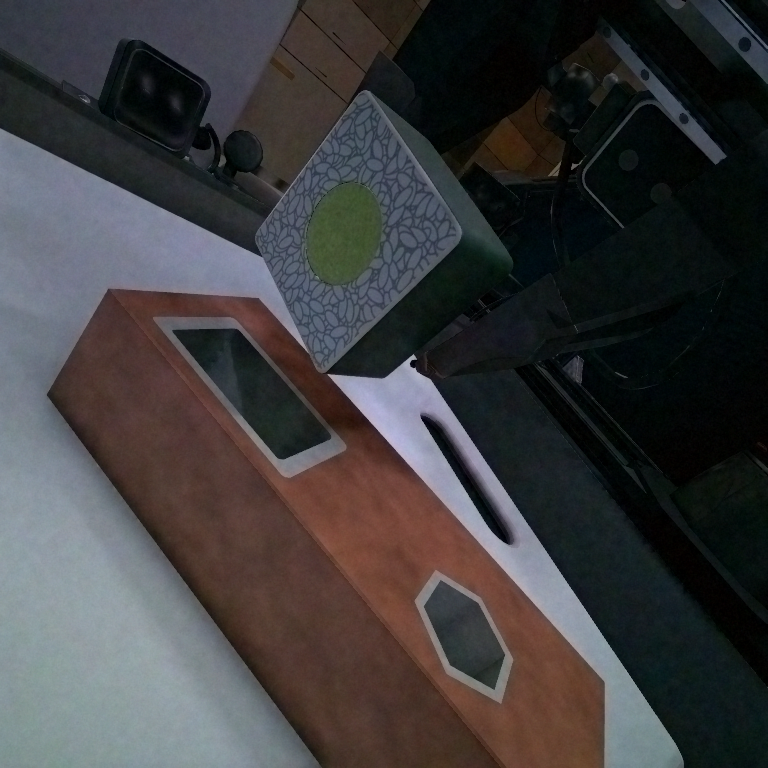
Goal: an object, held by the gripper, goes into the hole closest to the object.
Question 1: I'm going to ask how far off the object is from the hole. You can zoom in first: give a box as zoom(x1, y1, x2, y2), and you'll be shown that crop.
zoom(30, 50, 500, 520)
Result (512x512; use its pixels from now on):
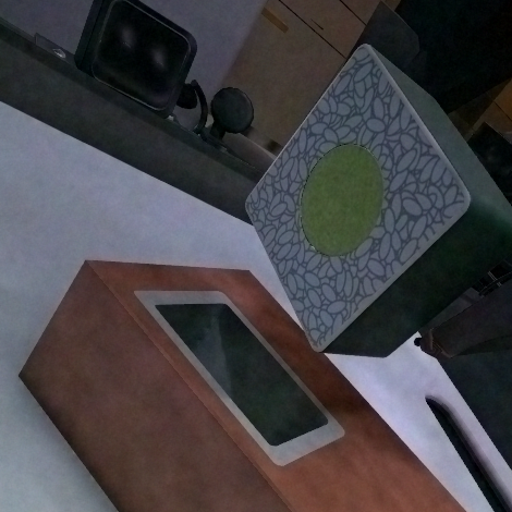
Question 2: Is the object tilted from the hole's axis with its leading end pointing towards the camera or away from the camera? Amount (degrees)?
8° away
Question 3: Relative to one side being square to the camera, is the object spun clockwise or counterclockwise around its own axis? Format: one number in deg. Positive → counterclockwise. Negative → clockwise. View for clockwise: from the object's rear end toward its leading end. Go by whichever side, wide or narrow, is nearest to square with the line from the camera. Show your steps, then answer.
Across its leading end, its midline runs from [278, 216] to [351, 359]
Square to the camera, that would run from [244, 215] to [377, 348]
So it's rolled about 36° clockwise
Answer: -36
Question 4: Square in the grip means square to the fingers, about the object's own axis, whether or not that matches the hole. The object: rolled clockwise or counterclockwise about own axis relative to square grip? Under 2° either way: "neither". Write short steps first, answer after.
Across its leading end, its midline runs from [278, 216] to [351, 359]
Square in the fingers, that would run from [261, 212] to [366, 357]
So it's rolled about 16° clockwise
Answer: clockwise
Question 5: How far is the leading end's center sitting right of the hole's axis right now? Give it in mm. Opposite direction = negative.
0.1
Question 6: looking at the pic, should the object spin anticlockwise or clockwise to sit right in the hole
anticlockwise
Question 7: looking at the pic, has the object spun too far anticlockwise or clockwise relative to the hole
clockwise
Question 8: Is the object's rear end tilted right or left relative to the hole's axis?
right
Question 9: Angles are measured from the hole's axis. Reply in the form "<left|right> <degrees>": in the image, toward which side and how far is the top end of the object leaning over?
right 5
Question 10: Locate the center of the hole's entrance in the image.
[246, 366]
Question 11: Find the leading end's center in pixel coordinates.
[312, 283]
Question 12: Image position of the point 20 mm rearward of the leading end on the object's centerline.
[381, 214]
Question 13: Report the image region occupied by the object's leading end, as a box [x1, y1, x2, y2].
[240, 203, 383, 362]
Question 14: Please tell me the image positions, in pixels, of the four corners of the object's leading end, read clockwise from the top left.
[240, 203], [312, 227], [383, 362], [314, 357]
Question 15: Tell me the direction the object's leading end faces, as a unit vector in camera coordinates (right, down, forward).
[-0.68, 0.56, 0.46]
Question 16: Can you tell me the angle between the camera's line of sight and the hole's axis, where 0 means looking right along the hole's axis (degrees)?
60
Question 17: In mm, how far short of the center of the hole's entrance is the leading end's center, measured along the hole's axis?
24.1 mm
